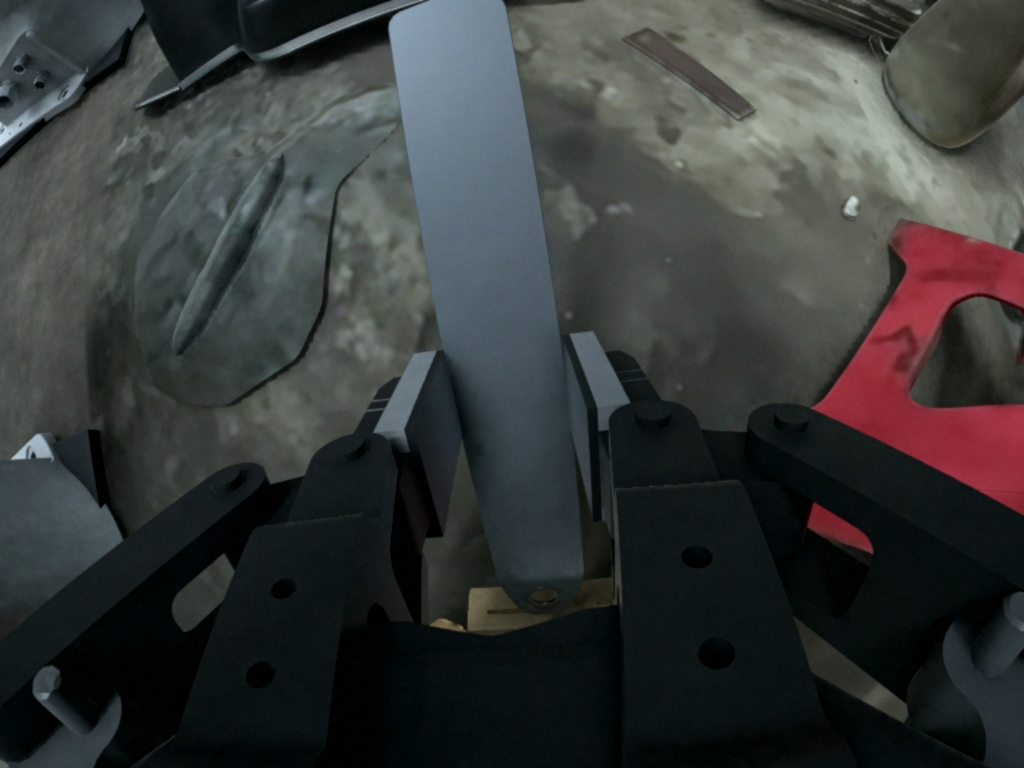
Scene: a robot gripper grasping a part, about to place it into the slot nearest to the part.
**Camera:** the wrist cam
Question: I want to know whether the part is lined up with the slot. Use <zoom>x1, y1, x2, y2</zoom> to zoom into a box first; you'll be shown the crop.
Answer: <zoom>440, 410, 680, 650</zoom>
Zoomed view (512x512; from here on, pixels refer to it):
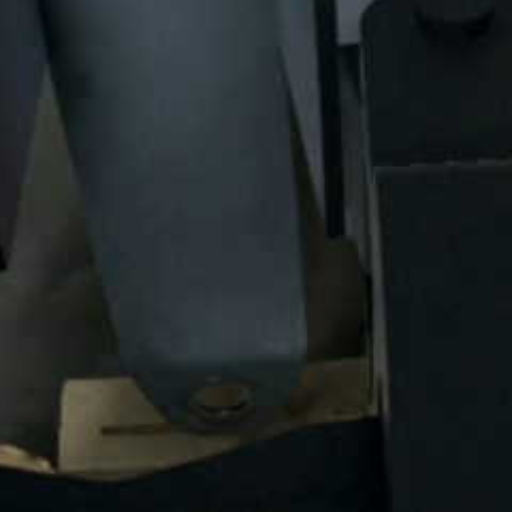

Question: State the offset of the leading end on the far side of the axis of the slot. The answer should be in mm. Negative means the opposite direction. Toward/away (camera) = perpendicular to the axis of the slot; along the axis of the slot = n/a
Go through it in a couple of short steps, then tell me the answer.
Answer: Leading end at (229, 433), slot at (171, 428)
Gap along the axis ≈ 0.8 mm
Pushed straight in, it lands at (229, 436)
Its miss has a component of 14.6 px closer to the camera
Scale that way ≈ 5.05 px/mm
Offset = 14.6 / 5.05 = 2.9 mm
Final answer: -2.9

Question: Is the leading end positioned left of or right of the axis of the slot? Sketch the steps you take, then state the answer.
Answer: Leading end at (229, 433), slot at (171, 428)
Gap along the axis ≈ 0.8 mm
Pushed straight in, it lands at (229, 436)
Its miss has a component of 56.8 px right
Scale that way ≈ 6.36 px/mm
Offset = 56.8 / 6.36 = 8.9 mm
Final answer: Right

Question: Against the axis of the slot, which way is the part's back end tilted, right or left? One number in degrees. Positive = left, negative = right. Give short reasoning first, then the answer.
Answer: Leading end at (229, 433)
50 mm back along its center line: (191, 212)
If it were straight, that would be at (212, 207)
The difference has a component of 21.5 px left
At about 8.11 px/mm, that's 21.5 / 8.11 = 2.7 mm
Its back end leans asin(2.7 / 50) = 3° that way, so its leading end points right
Final answer: 3

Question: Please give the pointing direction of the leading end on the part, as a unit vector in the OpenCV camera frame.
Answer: [0.14, 0.87, 0.48]

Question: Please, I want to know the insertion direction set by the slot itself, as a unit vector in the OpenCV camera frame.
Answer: [0.09, 0.88, 0.48]

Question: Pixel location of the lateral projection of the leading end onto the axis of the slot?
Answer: (171, 425)

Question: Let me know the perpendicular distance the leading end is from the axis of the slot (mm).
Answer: 9.4
